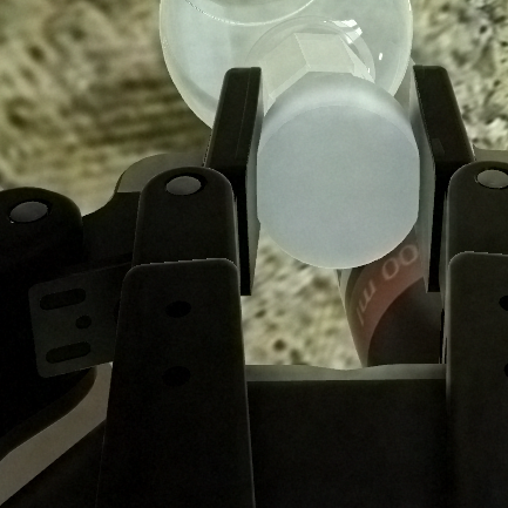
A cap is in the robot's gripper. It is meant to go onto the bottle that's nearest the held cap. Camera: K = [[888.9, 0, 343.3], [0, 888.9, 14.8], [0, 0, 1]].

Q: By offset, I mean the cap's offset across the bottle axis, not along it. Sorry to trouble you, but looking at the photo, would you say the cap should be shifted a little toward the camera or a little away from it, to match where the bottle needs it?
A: toward
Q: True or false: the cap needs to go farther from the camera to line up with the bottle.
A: False
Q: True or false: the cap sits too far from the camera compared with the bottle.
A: True
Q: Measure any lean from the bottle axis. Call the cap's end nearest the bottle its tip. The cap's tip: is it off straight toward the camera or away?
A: Away, by 13°.
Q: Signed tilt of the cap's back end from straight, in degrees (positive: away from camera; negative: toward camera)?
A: -13°
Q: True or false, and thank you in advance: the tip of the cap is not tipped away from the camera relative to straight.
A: False
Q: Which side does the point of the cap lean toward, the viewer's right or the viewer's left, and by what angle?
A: The viewer's right, 6°
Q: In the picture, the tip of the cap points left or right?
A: right
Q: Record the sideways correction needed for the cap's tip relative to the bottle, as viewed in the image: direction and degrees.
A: Left, 6°
